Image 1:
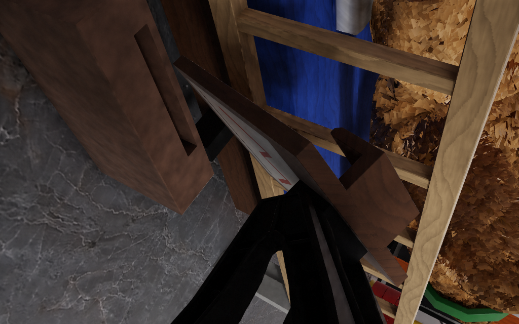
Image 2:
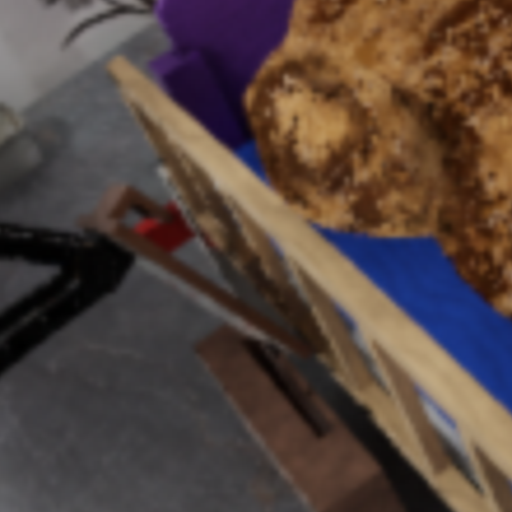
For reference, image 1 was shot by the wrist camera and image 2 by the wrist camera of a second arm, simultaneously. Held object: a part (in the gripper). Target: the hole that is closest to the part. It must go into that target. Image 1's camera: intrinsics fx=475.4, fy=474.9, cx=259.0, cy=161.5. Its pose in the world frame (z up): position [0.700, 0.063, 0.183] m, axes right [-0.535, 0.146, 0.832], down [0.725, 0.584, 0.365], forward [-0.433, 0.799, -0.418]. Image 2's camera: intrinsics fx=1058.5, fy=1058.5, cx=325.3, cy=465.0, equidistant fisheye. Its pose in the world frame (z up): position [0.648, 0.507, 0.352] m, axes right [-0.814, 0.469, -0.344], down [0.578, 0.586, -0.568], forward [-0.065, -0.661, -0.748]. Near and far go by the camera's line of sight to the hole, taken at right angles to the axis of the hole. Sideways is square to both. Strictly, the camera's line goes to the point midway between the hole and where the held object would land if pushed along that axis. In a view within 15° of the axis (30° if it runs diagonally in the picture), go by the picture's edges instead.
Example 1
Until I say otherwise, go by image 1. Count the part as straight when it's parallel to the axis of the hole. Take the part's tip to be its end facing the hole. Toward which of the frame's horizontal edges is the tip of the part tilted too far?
Toward the top edge

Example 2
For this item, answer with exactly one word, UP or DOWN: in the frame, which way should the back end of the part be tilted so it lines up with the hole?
UP

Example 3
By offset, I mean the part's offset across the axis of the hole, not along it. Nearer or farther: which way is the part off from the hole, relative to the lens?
Farther

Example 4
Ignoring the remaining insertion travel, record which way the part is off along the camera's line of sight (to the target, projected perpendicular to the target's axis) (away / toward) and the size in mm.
Away, 7 mm

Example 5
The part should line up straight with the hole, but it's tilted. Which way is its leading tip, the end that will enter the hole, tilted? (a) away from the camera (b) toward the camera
a

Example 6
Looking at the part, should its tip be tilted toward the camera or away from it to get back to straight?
toward

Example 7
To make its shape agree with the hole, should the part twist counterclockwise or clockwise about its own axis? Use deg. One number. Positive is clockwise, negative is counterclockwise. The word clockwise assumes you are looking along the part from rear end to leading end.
11

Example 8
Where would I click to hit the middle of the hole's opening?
x=170, y=99

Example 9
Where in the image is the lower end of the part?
x=230, y=121

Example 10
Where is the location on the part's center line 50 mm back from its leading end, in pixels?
x=296, y=174

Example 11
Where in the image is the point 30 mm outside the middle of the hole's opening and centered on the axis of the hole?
x=228, y=123

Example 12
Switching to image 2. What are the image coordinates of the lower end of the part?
x=275, y=340

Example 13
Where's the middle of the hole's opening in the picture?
x=285, y=382

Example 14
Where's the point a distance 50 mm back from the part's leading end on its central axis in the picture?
x=169, y=270

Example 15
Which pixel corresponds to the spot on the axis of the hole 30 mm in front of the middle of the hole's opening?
x=255, y=333

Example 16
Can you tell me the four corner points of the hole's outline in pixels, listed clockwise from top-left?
x=240, y=342, x=254, y=332, x=335, y=428, x=319, y=439

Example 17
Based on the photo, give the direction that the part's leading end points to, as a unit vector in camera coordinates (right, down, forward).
[0.75, 0.46, 0.47]

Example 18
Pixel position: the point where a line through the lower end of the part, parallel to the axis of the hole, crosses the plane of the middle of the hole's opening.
x=300, y=383

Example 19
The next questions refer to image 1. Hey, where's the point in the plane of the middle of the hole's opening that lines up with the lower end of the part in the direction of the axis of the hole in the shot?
x=180, y=101
